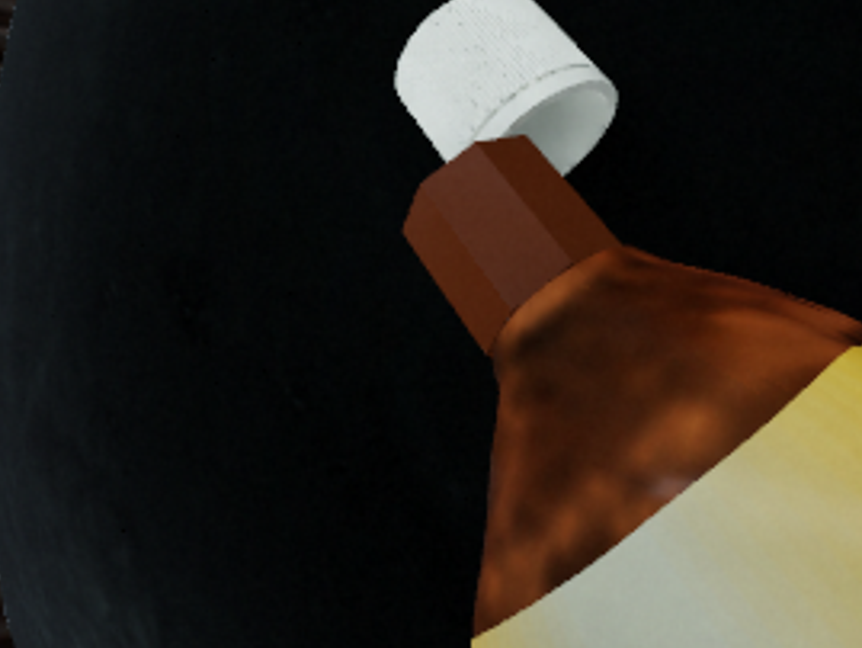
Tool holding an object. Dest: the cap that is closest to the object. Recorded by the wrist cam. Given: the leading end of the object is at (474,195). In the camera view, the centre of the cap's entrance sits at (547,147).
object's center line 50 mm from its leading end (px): (699,481)
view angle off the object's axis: 60 degrees
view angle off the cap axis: 66 degrees

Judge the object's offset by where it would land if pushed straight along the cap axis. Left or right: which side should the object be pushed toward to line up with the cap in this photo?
right
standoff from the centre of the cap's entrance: 4.2 mm
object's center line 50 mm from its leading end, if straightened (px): (694,483)

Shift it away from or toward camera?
Away

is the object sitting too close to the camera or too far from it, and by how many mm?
too close to the camera, 12.3 mm

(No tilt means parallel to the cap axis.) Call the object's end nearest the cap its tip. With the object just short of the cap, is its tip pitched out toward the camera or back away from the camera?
Back away from the camera

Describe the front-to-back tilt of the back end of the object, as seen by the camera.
Leaning toward the camera
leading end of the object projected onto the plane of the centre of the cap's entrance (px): (458,174)
